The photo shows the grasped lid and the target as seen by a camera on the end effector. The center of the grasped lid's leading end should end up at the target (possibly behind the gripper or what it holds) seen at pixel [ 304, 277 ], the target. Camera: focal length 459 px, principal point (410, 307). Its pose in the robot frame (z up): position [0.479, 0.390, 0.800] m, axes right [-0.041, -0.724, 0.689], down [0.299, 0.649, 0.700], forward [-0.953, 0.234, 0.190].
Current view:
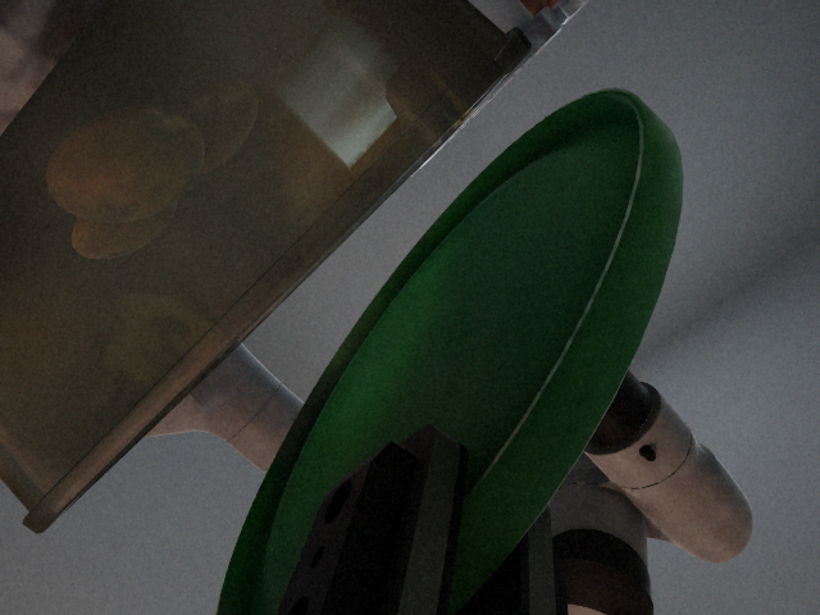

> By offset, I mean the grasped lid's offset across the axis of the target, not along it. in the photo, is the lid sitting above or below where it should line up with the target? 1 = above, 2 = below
1
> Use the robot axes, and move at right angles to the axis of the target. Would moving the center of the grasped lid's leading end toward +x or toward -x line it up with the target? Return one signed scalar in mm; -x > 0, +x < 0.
9.0
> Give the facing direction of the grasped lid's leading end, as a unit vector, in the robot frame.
[0.06, 0.15, -0.99]
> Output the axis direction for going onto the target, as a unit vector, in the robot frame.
[0.00, 0.00, -1.00]
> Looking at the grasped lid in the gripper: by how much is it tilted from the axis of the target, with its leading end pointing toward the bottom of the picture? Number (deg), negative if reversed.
9
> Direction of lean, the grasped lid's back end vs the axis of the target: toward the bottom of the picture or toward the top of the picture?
Up
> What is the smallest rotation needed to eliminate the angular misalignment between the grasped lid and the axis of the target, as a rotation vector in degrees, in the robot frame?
[-9, 4, 0]
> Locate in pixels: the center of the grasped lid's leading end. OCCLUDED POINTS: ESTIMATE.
(393, 338)
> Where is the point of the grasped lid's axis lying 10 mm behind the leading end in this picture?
(416, 353)
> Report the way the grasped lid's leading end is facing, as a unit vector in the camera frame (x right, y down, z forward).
[-0.79, -0.57, -0.21]
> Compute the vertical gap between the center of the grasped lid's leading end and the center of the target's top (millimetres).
35.8
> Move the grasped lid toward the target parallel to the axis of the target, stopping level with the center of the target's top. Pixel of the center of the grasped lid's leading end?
(318, 263)
